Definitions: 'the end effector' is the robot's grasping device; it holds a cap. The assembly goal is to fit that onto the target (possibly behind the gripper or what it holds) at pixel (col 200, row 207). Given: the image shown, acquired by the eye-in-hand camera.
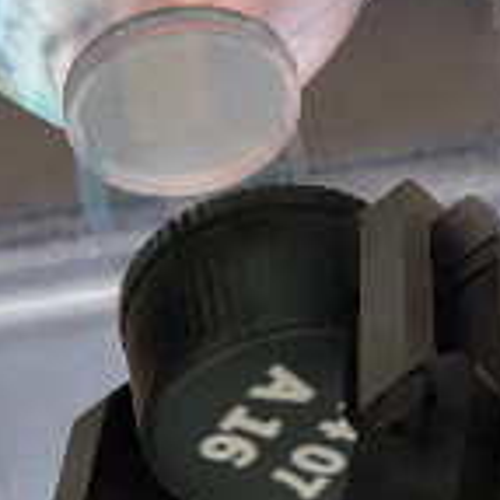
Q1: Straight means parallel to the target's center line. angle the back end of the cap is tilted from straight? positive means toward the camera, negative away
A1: +6°

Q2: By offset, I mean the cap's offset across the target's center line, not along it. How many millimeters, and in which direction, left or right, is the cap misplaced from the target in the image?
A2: 5.2 mm, right

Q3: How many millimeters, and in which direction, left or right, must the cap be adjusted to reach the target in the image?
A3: 5.2 mm, left
